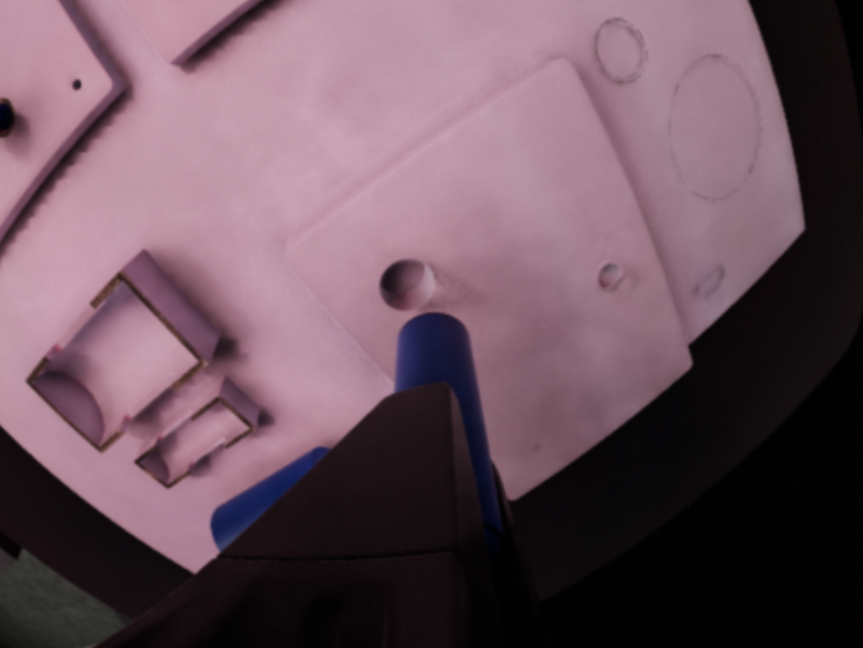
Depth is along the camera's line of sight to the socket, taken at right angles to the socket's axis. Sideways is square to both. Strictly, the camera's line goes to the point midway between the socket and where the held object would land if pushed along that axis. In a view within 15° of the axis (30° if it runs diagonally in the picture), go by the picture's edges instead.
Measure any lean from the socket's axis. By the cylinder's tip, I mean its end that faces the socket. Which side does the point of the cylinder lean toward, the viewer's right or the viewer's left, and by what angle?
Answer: The viewer's right, 13°
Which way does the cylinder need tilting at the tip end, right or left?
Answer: Left
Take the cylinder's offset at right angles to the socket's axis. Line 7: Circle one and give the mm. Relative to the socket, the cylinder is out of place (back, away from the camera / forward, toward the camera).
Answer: Forward, toward the camera, 5.3 mm
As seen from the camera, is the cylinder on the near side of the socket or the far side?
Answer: near
